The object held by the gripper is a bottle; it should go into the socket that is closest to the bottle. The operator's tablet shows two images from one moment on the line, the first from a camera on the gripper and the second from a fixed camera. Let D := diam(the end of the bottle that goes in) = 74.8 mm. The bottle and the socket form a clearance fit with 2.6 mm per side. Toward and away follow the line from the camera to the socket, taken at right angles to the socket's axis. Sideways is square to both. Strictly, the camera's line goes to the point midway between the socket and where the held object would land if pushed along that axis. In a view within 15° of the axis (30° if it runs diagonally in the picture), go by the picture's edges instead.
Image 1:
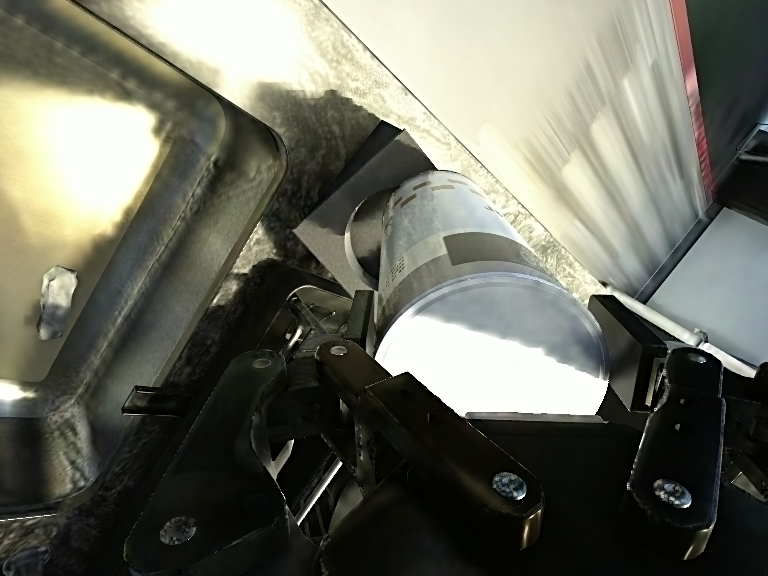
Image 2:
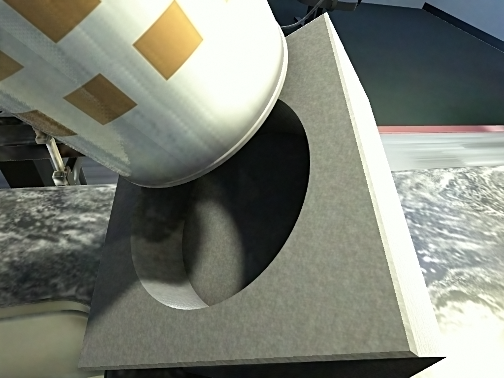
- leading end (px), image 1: [437, 225]
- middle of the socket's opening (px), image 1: [399, 243]
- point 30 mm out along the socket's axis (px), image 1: [397, 251]
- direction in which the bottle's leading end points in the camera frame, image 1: [0.01, -0.41, 0.91]
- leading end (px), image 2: [187, 91]
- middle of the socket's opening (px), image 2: [205, 188]
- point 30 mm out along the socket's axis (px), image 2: [133, 146]
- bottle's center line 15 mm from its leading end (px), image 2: [159, 59]
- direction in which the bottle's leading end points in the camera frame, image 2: [0.43, 0.39, 0.81]
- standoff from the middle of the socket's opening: 16.9 mm
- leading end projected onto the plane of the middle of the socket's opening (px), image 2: [218, 117]
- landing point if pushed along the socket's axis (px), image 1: [436, 222]
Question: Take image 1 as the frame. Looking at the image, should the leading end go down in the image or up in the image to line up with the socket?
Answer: down
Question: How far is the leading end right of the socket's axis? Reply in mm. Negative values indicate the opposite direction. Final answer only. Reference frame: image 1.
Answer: 26.3
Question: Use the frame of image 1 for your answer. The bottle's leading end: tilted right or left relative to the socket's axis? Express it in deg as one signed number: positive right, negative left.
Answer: -3.4
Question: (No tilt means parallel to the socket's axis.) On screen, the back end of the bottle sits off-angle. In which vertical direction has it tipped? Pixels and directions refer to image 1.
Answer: Down
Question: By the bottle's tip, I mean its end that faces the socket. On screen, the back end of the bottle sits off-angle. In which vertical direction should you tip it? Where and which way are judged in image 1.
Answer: Up
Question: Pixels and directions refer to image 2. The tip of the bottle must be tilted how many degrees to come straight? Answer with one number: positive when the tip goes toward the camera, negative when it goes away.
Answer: +7.9°
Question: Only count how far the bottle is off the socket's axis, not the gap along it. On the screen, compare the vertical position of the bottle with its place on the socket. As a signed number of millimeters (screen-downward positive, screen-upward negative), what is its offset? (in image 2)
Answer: -24.0 mm
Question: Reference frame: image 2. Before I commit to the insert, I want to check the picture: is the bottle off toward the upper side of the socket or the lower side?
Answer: It's off toward the upper side in the picture.
